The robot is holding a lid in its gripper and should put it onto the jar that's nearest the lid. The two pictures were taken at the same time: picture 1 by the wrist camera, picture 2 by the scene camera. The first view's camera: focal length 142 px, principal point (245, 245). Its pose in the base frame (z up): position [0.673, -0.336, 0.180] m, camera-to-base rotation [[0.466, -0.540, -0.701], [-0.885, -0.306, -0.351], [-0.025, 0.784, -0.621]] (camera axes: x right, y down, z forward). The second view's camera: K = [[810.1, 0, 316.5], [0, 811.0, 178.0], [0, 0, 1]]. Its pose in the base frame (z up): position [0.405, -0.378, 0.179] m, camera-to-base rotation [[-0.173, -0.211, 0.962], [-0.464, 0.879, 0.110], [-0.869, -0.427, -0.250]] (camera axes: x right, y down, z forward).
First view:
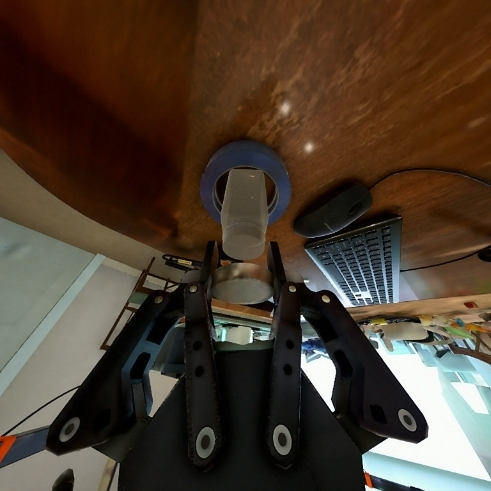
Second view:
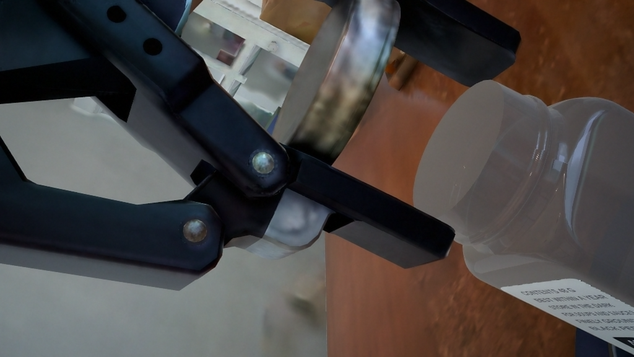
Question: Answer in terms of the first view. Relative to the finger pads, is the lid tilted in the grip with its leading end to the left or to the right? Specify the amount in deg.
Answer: 2° right
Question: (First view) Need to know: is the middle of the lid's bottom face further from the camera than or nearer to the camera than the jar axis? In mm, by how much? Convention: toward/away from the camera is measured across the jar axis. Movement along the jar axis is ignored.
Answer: 0.4 mm nearer
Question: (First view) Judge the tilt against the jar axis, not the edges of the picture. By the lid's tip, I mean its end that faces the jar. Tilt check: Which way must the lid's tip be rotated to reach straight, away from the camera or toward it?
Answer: The tip must be rotated 3° toward the camera.
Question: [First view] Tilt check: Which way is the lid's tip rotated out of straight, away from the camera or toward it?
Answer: The tip is rotated 3° away from the camera.
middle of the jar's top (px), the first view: (243, 249)
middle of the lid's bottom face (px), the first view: (242, 279)
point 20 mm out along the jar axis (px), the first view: (242, 269)
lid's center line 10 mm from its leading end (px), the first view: (242, 292)
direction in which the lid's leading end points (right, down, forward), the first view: [0.02, -0.75, 0.66]
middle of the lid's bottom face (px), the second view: (351, 92)
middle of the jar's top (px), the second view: (455, 148)
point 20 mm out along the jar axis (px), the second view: (383, 110)
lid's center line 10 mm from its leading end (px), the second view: (312, 73)
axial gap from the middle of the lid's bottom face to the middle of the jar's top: 28.4 mm
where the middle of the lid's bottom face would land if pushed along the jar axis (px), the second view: (454, 147)
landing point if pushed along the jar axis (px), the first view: (243, 248)
